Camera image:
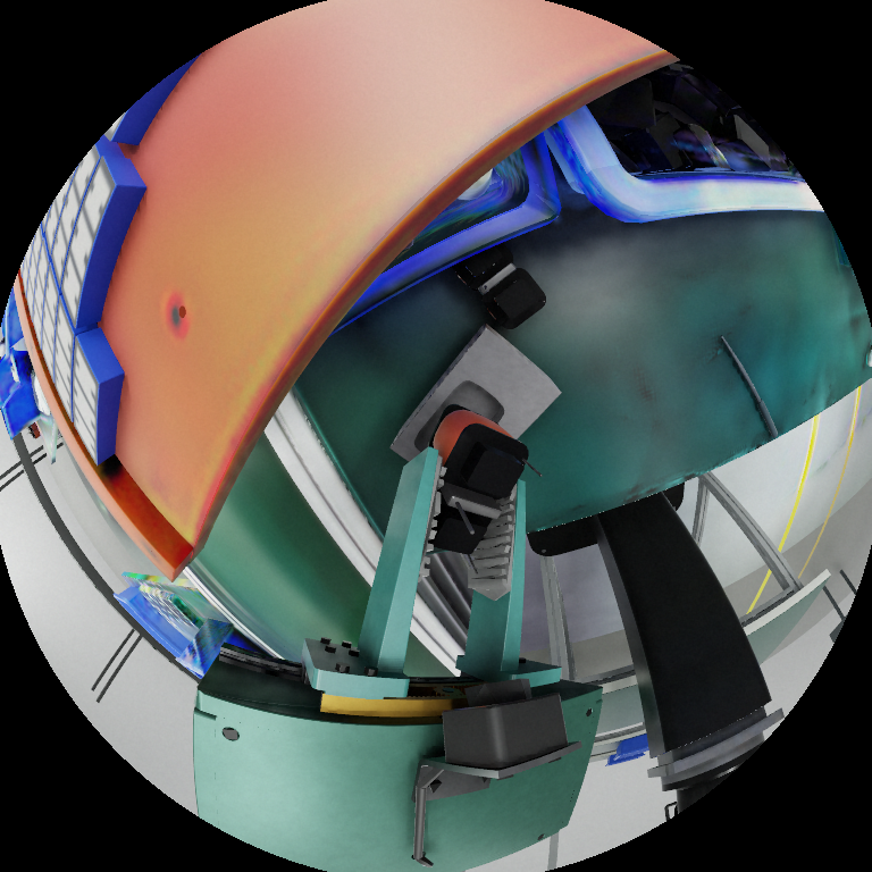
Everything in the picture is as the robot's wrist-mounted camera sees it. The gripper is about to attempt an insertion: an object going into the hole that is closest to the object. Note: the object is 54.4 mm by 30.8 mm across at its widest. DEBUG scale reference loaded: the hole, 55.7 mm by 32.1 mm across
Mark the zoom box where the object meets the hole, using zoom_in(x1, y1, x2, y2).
zoom_in(290, 320, 550, 580)
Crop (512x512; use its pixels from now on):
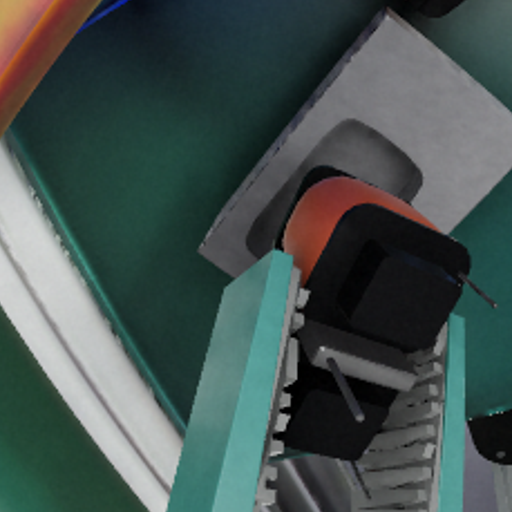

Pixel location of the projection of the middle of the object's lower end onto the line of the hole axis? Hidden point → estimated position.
x=317, y=283

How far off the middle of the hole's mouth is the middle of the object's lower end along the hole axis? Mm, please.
41.2 mm

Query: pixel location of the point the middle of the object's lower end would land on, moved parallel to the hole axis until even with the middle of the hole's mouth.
x=331, y=211

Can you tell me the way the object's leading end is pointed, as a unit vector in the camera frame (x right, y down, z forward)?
[-0.21, -0.34, 0.92]

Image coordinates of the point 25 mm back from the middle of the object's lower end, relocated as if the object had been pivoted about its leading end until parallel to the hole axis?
x=305, y=346

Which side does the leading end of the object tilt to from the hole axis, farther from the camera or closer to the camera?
farther

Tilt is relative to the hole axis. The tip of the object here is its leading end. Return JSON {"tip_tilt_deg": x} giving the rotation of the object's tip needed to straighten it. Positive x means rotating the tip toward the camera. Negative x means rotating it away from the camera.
{"tip_tilt_deg": 8}

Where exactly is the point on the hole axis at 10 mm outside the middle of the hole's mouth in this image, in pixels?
x=328, y=226

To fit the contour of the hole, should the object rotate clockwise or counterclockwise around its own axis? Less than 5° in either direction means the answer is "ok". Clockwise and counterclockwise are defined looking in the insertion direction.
clockwise

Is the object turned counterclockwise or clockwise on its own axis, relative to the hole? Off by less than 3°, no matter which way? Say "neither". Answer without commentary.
counterclockwise

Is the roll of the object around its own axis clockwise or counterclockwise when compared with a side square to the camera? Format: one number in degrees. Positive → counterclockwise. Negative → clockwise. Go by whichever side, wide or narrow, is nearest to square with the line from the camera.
+35

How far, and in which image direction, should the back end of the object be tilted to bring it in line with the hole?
19° to the left
